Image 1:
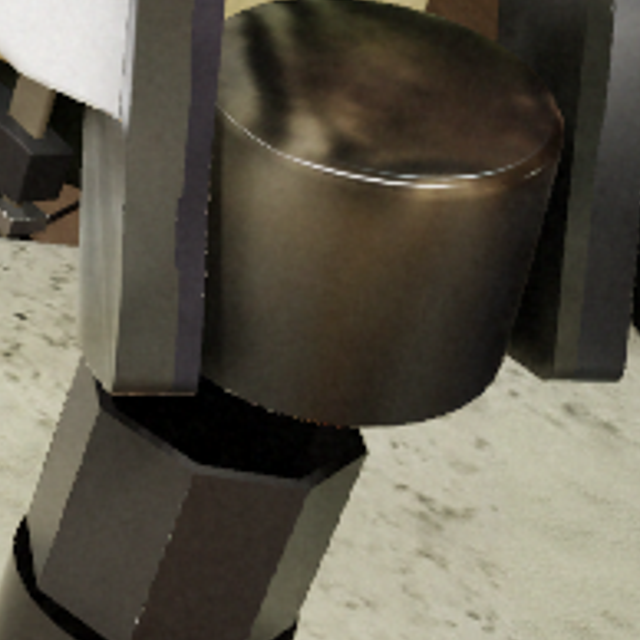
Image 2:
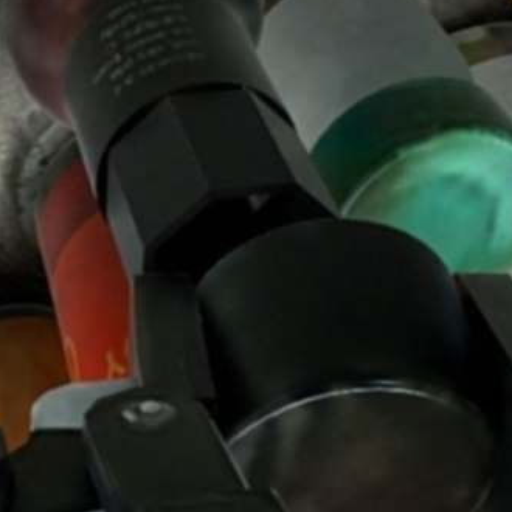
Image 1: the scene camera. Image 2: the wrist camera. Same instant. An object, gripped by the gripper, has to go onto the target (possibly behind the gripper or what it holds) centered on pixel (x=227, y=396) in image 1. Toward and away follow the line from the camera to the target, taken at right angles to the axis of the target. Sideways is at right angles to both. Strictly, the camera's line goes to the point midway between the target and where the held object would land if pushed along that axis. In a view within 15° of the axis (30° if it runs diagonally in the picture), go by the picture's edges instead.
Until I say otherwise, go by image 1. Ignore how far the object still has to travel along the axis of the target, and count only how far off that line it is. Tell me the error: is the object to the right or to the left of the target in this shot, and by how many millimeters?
To the right, 6.3 millimeters
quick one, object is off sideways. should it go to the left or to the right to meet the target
to the left
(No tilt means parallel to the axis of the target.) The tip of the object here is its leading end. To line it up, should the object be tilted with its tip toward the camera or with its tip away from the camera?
Tilt it 6° with its tip toward the camera.
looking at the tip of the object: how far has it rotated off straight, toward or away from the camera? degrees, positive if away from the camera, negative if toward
+6°
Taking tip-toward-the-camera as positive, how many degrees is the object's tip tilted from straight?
-6 degrees
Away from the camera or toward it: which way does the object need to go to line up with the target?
toward
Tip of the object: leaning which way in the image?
Right
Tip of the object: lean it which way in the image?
Left
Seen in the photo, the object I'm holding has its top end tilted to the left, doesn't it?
Yes
